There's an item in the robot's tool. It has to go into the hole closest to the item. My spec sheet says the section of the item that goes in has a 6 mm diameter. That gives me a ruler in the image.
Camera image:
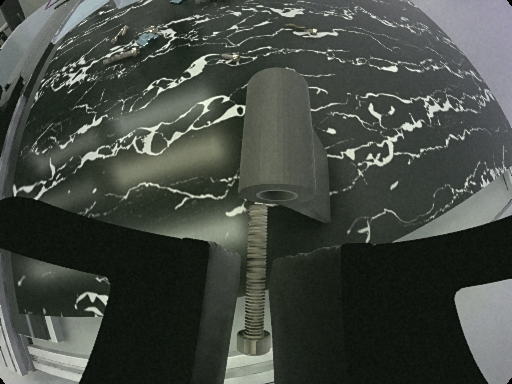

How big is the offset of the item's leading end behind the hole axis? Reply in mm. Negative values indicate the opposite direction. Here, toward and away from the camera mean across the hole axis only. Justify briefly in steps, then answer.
Leading end at [258, 205], hole at [277, 195]
Gap along the axis ≈ 4.1 mm
Pushed straight in, it lands at [258, 193]
Its miss has a component of 2.0 px toward the viewer
Scale that way ≈ 0.84 px/mm
Offset = 2.0 / 0.84 = 2.4 mm
So: -2.4

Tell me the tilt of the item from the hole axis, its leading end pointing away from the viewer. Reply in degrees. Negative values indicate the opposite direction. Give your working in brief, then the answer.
If it were straight, the item would be seen about 77° from end-on
It's seen about 76° from end-on
Its back end leans 77 - 76 = 1° toward the viewer, so its leading end points away from the viewer
So: 1
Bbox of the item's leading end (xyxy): [248, 203, 267, 207]
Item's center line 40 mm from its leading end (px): [254, 333]
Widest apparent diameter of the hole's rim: 36 px
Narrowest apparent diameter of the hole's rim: 9 px
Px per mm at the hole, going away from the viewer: 0.8
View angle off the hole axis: 75°
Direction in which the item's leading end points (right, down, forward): [0.03, -0.95, 0.31]
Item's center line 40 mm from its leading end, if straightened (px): [251, 331]
